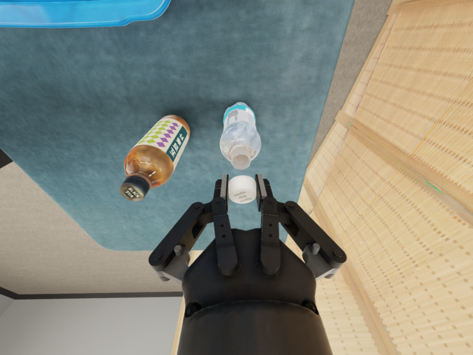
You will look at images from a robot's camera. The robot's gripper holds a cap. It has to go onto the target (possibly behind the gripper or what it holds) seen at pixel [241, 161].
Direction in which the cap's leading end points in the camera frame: [-0.02, -0.76, 0.65]
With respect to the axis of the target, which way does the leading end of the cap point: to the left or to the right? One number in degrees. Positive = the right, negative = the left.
-0.3
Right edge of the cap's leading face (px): [256, 183]
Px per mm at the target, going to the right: 0.8
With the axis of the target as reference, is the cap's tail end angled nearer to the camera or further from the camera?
Further
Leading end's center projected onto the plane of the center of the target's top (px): [241, 165]
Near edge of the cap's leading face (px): [241, 175]
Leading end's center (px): [242, 184]
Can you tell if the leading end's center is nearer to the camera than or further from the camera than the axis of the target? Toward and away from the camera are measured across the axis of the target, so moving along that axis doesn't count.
Further
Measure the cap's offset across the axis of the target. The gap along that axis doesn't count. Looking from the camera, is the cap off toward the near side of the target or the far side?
Far side
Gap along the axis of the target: 3.64 cm
